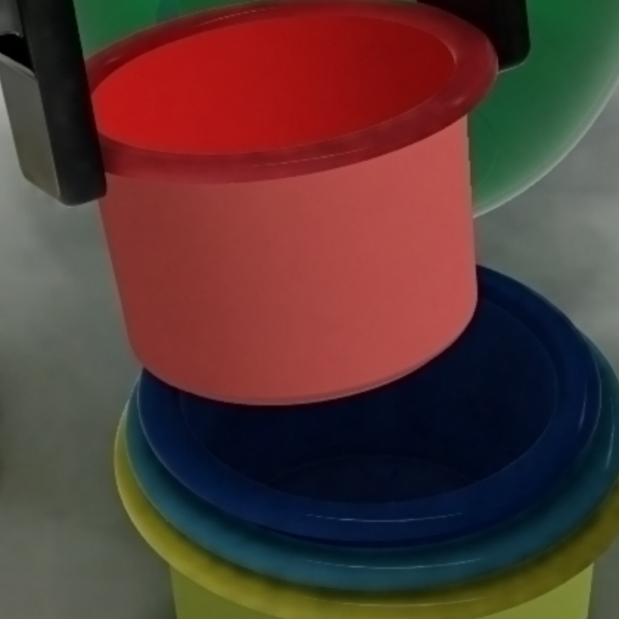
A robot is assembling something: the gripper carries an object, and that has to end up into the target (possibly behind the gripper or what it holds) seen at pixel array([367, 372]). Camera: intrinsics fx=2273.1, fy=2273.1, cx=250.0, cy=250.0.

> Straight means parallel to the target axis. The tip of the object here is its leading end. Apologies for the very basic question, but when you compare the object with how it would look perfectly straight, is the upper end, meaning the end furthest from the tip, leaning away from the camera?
Yes
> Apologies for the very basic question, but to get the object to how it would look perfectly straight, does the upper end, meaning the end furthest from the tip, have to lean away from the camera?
No
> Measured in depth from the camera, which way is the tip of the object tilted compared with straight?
Toward the camera
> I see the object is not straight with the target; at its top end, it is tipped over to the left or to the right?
It is tipped to the left.
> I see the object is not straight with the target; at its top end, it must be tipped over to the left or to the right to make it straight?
It must be tipped to the right.
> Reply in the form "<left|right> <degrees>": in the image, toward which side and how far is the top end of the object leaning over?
left 5.5
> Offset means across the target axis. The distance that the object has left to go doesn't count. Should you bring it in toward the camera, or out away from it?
In toward the camera
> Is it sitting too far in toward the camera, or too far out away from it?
Too far out away from it
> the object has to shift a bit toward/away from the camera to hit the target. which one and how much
toward, 4.2 mm
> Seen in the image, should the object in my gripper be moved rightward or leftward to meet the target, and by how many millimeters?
Rightward, 10.0 mm
